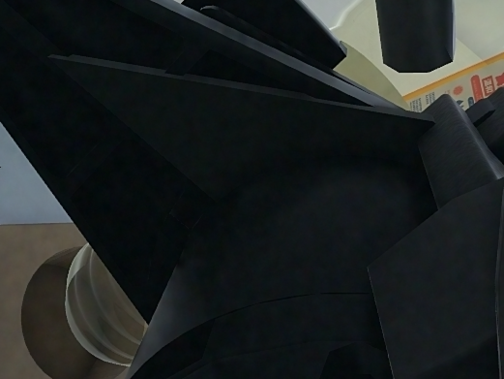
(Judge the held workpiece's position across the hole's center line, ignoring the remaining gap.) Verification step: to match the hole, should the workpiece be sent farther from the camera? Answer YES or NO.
NO
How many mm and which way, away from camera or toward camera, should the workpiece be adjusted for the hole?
4 mm toward the camera.
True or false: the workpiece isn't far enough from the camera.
False
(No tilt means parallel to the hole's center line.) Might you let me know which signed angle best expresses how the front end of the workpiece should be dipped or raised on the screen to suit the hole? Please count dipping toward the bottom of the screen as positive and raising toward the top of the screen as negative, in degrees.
-12.4°
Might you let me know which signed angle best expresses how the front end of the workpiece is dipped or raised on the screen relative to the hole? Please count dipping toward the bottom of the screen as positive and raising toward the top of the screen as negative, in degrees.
+12.4°
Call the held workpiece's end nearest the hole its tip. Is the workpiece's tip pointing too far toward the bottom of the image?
Yes
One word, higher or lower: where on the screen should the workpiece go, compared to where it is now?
higher
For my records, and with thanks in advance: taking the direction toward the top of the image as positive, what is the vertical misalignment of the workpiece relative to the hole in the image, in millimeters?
-2 mm
